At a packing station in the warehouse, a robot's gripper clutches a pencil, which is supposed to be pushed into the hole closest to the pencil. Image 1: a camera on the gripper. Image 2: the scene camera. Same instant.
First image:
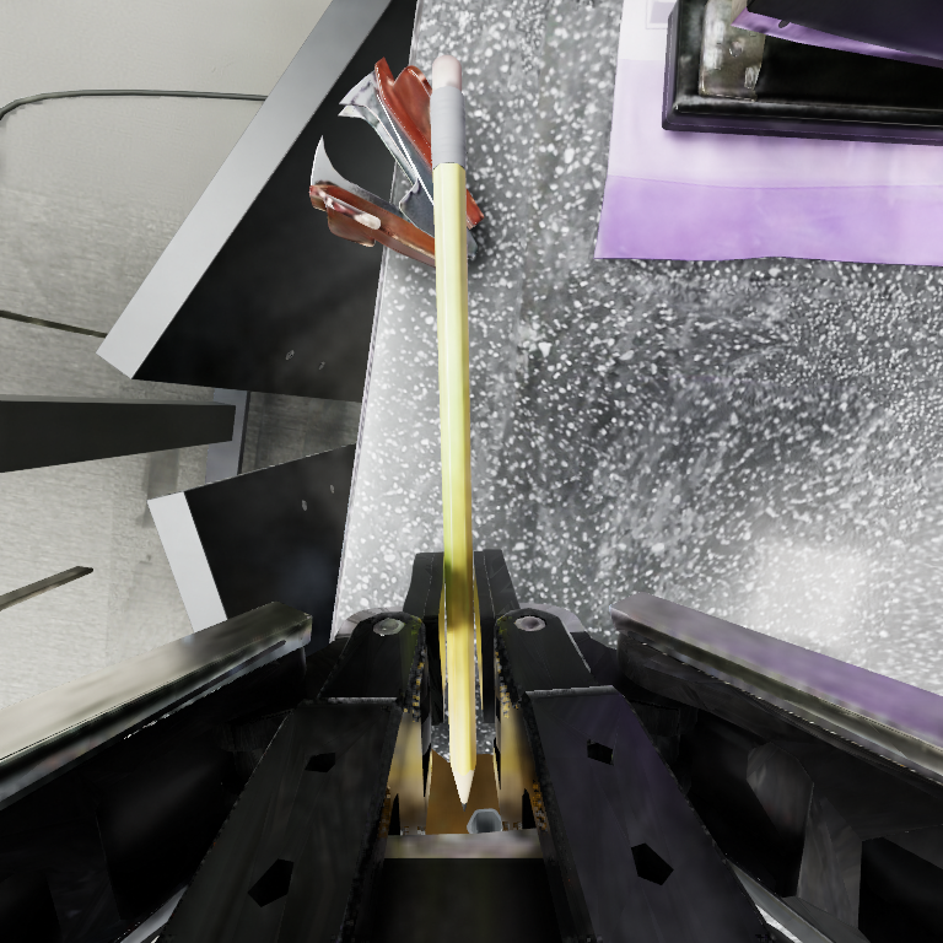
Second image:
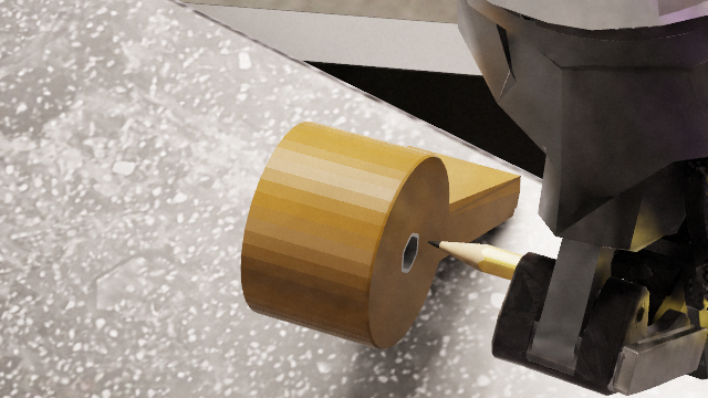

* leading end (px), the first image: (464, 810)
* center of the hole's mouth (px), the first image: (486, 826)
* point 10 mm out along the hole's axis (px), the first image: (485, 795)
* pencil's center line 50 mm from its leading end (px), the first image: (460, 652)
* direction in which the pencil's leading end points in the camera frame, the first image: [0.02, 0.99, 0.15]
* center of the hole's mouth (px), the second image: (410, 252)
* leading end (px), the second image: (427, 241)
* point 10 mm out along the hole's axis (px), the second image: (447, 263)
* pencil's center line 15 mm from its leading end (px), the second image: (483, 257)
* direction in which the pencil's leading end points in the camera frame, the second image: [-0.90, -0.26, 0.35]
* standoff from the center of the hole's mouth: 1.8 mm
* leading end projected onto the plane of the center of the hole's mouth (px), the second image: (421, 239)
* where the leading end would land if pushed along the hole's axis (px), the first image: (464, 816)

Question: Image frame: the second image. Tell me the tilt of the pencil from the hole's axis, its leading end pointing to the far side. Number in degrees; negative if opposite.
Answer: 0.8

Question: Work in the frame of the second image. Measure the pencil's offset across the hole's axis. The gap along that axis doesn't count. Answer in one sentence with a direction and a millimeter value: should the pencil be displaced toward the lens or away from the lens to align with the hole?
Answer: It should be displaced 5.7 mm toward the lens.

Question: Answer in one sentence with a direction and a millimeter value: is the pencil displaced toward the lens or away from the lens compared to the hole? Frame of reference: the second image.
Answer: It is displaced 5.7 mm away from the lens.
